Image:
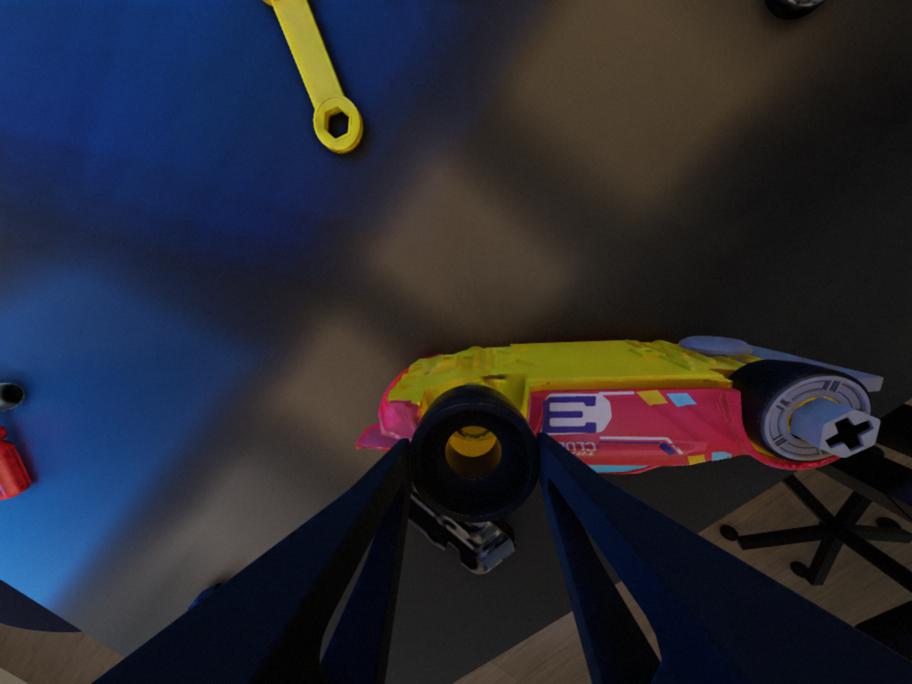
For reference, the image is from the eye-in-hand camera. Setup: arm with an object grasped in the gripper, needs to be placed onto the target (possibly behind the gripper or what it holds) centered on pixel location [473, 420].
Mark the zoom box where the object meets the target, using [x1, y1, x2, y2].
[420, 370, 590, 540]
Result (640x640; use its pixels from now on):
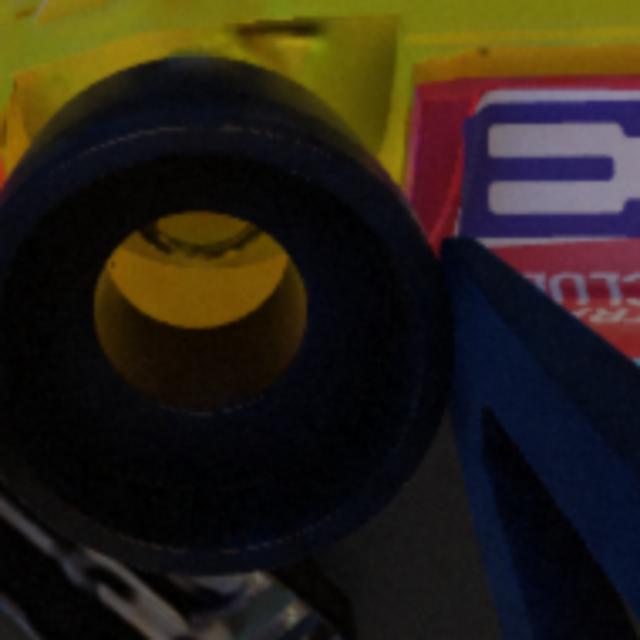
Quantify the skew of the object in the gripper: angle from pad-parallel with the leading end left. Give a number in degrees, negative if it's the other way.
0
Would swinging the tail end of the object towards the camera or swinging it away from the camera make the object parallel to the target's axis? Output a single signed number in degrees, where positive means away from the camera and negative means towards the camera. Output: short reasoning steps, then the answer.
If it were straight, the object would be seen about 31° from end-on
It's seen about 27° from end-on
Its tail end leans 31 - 27 = 4° towards the camera, so its leading end points away from the camera
=> +4
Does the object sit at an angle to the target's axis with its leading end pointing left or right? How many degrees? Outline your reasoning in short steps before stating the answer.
Leading end at (195,239)
20 mm back along its center line: (201,340)
If it were straight, that would be at (190,353)
The difference has a component of 10.6 px right
At about 10.52 px/mm, that's 10.6 / 10.52 = 1.0 mm
Its tail end leans asin(1.0 / 20) = 3° that way, so its leading end points left
=> left, 3°
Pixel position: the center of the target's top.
(199,191)
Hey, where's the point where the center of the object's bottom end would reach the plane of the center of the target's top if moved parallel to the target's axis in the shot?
(198,192)
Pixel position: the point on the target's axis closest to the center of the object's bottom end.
(197,238)
